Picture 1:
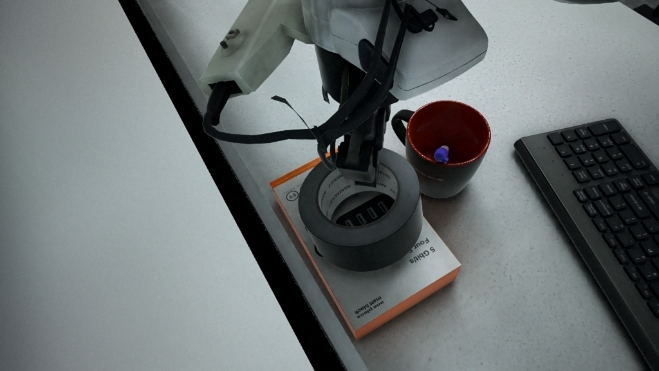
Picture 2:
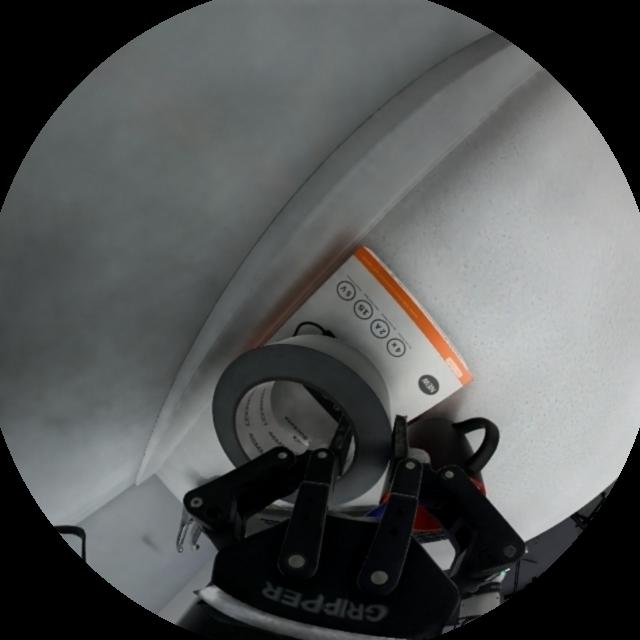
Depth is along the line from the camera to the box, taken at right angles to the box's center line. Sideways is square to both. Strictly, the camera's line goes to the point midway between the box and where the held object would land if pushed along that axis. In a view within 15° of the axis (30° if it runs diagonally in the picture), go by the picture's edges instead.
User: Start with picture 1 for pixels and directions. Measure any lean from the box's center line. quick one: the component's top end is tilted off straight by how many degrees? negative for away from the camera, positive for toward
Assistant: -7.5°
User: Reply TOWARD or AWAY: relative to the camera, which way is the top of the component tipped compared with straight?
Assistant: AWAY
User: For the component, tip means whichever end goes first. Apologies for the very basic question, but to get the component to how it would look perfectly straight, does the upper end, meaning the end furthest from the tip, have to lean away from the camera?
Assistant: No
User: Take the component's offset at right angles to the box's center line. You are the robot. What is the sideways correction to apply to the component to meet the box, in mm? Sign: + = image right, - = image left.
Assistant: -8 mm
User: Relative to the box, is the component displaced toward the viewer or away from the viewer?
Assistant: Toward the viewer
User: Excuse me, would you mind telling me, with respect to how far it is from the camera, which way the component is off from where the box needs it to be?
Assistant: Too near the camera
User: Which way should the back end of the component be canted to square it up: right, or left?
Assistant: It should be canted right.
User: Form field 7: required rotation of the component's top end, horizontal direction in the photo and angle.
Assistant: Right, 8.1°
